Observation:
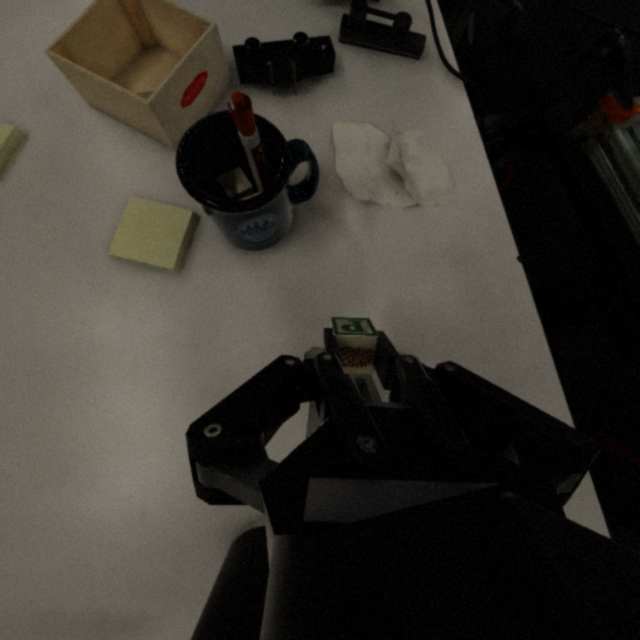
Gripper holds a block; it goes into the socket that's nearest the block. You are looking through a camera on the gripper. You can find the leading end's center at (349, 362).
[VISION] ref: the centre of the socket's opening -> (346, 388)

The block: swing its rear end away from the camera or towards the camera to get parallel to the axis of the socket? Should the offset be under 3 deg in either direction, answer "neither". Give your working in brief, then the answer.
If it were straight, the block would be seen about 64° from end-on
It's seen about 58° from end-on
Its rear end leans 64 - 58 = 6° towards the camera, so its leading end points away from the camera
Answer: Away

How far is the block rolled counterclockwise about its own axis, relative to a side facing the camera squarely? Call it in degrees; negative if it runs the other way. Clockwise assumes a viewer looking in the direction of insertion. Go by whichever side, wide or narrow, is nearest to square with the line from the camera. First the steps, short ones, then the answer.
Across its leading end, its midline runs from (328, 362) to (369, 363)
Square to the camera, that would run from (328, 359) to (369, 365)
So it's rolled about 11° counterclockwise
Answer: 11

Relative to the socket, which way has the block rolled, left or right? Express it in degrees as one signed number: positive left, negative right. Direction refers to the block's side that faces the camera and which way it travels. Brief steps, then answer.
Across its leading end, its midline runs from (328, 362) to (369, 363)
Matched to the socket, that would run from (328, 361) to (369, 363)
So it's rolled about 1° right
Answer: -1

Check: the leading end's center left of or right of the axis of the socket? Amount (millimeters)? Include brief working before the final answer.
Leading end at (349, 362), socket at (346, 388)
Gap along the axis ≈ 20.9 mm
Pushed straight in, it lands at (345, 387)
Its miss has a component of 0.7 px left
Scale that way ≈ 1.35 px/mm
Offset = 0.7 / 1.35 = 0.5 mm
Answer: Left, 0.5 mm
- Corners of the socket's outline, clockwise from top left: (323, 375), (364, 378), (373, 403), (324, 400)
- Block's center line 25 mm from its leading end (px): (352, 331)
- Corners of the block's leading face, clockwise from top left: (327, 351), (365, 352), (373, 375), (330, 374)
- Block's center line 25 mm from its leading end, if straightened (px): (353, 330)
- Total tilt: 6 deg
